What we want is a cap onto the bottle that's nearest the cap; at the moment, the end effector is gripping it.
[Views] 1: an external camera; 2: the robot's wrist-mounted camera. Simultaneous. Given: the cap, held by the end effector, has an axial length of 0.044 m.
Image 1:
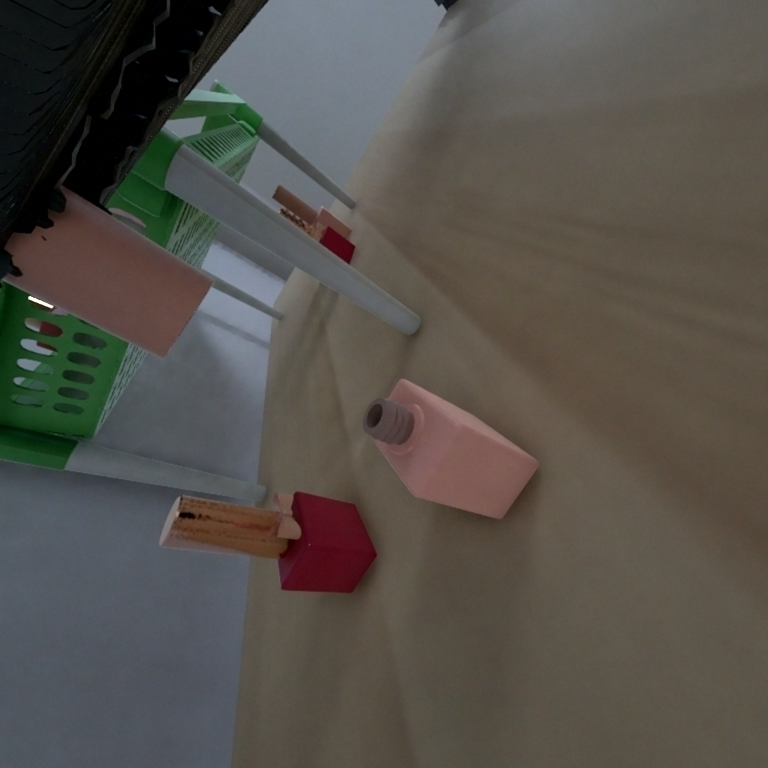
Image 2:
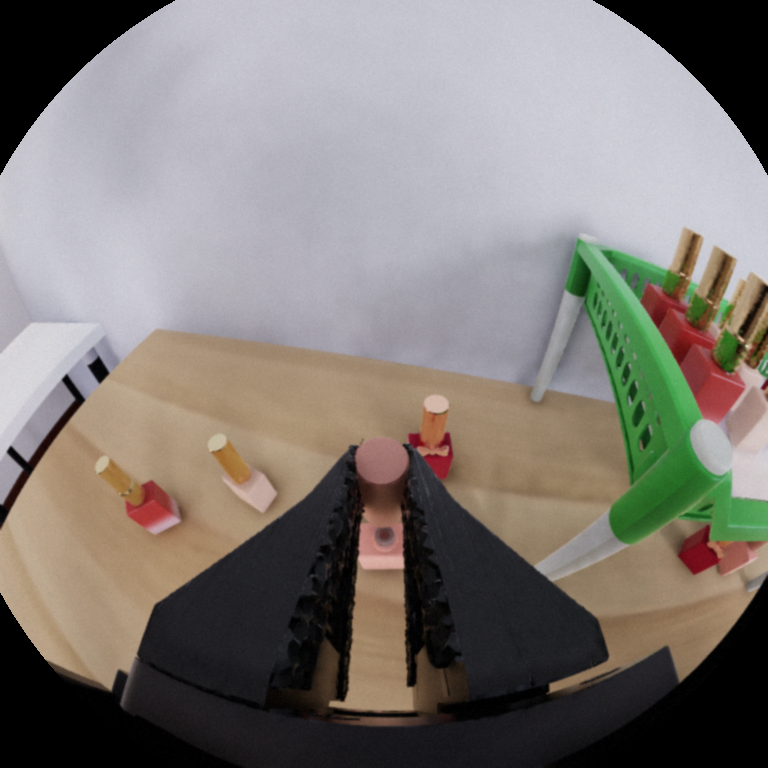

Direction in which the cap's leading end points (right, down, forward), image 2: [0.01, 0.65, 0.76]
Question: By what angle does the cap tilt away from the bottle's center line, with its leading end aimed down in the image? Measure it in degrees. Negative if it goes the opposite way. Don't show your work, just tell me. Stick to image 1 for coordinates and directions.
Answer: 5.9
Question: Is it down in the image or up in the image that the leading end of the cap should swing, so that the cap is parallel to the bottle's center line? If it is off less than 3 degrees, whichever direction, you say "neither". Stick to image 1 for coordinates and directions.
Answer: Up
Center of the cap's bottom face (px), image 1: [189, 319]
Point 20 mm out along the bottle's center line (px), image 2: [383, 521]
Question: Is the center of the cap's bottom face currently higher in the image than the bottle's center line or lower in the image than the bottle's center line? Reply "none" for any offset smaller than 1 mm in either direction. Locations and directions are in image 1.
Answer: Higher
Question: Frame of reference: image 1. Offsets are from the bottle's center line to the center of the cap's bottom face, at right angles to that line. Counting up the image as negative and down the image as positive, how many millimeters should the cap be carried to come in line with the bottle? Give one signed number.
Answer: +3.3 mm
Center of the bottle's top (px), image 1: [374, 415]
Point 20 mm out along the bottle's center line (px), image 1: [305, 387]
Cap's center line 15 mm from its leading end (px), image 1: [93, 265]
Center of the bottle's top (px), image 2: [384, 533]
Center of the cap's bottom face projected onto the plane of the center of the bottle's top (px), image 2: [386, 539]
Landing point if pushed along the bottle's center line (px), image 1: [379, 404]
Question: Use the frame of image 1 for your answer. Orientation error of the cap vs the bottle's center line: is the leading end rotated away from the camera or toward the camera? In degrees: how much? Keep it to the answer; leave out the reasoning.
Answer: 0.6 degrees away
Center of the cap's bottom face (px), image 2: [383, 507]
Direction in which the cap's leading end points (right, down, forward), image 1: [0.71, 0.47, 0.52]
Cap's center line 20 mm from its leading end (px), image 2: [382, 490]
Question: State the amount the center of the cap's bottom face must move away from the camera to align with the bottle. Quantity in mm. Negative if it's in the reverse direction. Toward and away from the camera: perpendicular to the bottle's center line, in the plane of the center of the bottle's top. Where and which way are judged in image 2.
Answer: 3.2
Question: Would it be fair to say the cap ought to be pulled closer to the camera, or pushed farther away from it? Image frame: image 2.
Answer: pushed
